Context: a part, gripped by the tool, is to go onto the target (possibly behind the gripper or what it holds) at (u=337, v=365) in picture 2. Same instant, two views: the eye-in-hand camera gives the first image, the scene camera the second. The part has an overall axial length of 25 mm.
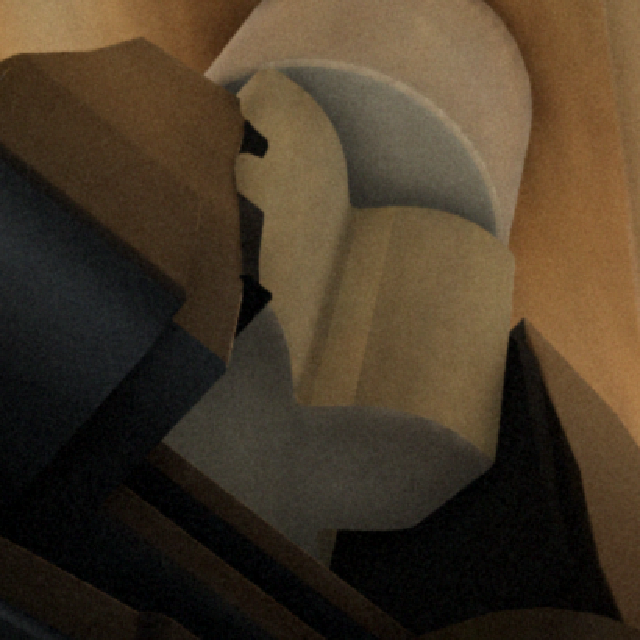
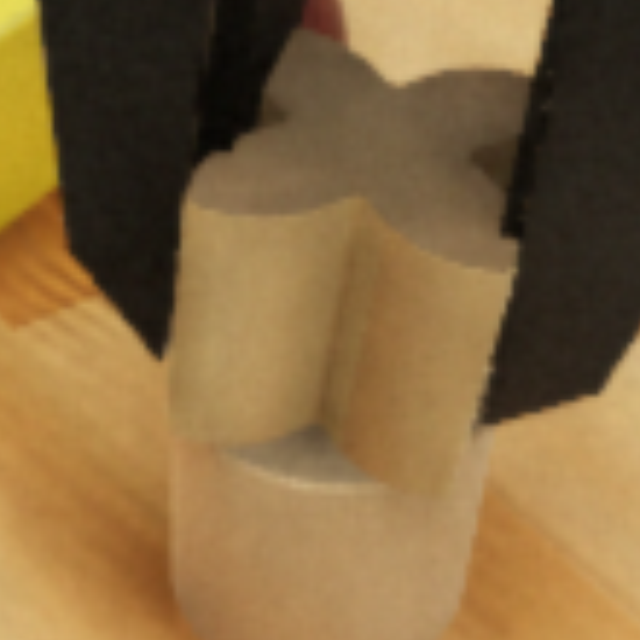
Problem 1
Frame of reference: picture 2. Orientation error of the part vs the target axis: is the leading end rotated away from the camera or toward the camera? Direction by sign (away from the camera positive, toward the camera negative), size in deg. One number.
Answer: 3
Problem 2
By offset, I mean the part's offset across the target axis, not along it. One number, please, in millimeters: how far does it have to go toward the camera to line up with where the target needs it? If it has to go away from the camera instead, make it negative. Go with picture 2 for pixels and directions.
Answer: -1.9 mm
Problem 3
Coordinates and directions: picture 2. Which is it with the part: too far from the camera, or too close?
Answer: Too close to the camera, 1.9 mm.
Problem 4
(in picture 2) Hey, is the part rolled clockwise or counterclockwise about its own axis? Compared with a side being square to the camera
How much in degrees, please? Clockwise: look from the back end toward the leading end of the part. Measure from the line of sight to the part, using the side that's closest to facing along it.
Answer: 4° clockwise
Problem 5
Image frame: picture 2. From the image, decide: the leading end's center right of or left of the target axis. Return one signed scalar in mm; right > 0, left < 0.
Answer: -0.2
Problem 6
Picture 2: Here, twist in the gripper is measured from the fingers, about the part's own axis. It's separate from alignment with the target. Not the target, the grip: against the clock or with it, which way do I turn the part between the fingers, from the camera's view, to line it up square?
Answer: with
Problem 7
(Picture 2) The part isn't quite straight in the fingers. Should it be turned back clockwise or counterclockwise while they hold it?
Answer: It should be turned back clockwise, 2 degrees.
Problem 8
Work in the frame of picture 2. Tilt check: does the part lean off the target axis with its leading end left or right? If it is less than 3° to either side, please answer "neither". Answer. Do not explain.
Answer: Left
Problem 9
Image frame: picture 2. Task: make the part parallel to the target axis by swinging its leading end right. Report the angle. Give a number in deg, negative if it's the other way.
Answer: 4
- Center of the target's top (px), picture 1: (314, 237)
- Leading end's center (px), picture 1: (295, 264)
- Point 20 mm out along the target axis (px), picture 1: (255, 365)
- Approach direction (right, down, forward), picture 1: [0.28, -0.42, 0.87]
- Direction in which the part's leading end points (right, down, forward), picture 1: [0.23, -0.49, 0.84]
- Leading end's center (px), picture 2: (335, 366)
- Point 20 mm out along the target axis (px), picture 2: (351, 185)
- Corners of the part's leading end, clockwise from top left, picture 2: (236, 244), (492, 300), (449, 504), (157, 434)
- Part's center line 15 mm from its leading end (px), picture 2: (359, 238)
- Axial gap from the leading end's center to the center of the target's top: 1.8 mm
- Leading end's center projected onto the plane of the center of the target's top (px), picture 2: (334, 380)
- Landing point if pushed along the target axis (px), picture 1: (300, 254)
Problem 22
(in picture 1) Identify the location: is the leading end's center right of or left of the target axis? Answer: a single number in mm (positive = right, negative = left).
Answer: -0.4
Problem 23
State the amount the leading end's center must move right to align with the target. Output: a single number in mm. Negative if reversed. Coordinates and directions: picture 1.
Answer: 0.4
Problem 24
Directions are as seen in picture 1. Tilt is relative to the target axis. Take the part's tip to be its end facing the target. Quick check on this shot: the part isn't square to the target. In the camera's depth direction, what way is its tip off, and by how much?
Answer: Toward the camera, 3°
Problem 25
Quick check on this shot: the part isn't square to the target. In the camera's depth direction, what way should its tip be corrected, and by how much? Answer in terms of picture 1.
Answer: Away from the camera, 3°
